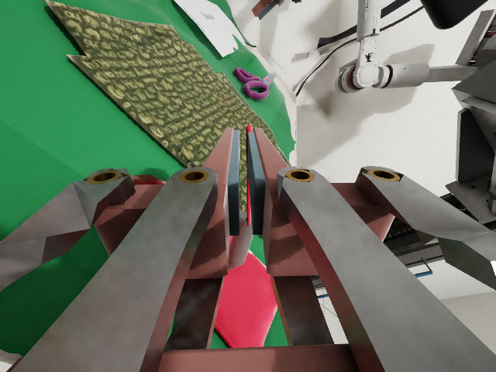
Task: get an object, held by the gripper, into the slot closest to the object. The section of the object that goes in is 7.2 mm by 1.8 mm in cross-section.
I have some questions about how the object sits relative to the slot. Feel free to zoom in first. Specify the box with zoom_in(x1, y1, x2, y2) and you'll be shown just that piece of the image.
zoom_in(210, 180, 310, 280)
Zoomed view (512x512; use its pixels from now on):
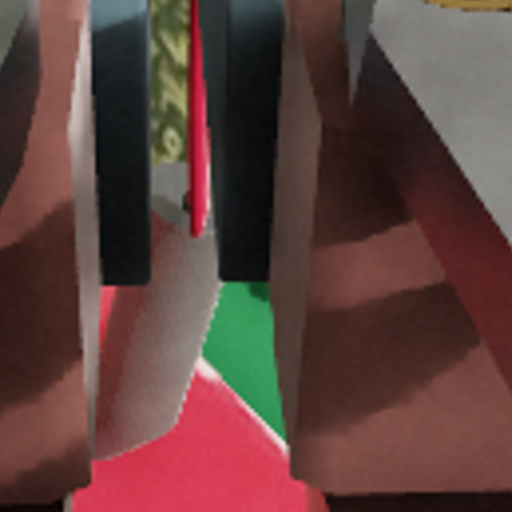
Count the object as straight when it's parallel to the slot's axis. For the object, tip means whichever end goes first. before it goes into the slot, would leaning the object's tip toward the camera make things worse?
yes
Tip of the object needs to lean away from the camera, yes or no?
Yes
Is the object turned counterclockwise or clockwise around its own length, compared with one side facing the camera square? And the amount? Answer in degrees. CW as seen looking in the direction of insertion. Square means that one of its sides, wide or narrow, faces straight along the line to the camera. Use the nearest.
Can't tell exactly from this view: somewhere between 36° clockwise and 8° clockwise. A closer look or another angle would help.
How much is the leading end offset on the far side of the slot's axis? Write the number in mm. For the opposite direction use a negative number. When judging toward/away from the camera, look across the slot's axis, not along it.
-7.9
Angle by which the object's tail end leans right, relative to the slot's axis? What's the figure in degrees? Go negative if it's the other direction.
-13
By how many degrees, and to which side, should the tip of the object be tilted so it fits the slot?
13° to the left
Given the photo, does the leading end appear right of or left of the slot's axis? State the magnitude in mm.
right, 1.8 mm
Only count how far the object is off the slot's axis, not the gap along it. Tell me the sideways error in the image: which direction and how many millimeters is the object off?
Right, 1.8 mm
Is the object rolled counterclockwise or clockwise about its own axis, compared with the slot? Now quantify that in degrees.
Can't tell exactly from this view: probably between 27° clockwise and 2° counterclockwise. A closer look or another angle would help.
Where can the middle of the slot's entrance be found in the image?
(194, 194)
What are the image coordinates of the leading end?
(199, 225)
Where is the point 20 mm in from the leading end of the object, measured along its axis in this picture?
(200, 85)
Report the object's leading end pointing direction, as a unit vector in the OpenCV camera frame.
[0.00, 0.91, 0.41]
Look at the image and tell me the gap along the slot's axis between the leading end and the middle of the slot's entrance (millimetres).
1.7 mm
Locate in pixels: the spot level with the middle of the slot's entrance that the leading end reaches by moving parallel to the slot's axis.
(196, 235)
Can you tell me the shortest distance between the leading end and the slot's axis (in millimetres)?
8.1 mm
